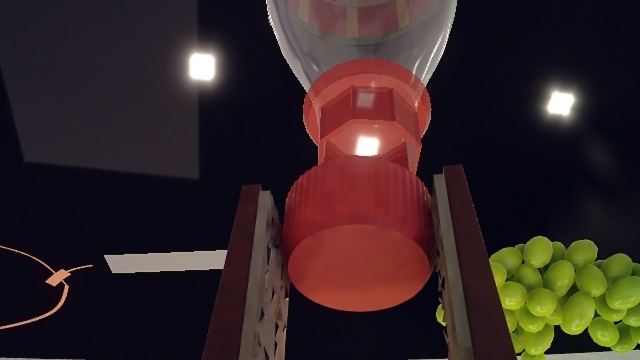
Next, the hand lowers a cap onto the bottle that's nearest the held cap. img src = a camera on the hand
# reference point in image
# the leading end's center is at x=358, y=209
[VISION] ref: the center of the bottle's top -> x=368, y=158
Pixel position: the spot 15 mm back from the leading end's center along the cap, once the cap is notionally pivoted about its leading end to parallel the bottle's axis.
x=359, y=266
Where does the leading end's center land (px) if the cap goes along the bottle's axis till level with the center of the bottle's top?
x=356, y=147
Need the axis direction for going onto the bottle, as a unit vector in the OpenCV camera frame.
[0.02, -0.70, 0.72]
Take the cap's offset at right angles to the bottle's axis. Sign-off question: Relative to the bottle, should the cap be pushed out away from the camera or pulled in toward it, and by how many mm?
Out away from the camera, 4 mm
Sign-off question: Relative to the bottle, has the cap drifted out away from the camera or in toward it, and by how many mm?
In toward the camera, 4 mm
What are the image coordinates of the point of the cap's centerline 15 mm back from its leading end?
x=358, y=267
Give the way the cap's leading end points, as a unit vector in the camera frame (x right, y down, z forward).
[0.04, -0.70, 0.71]
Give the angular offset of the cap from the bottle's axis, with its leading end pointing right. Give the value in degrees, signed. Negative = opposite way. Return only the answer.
1.1
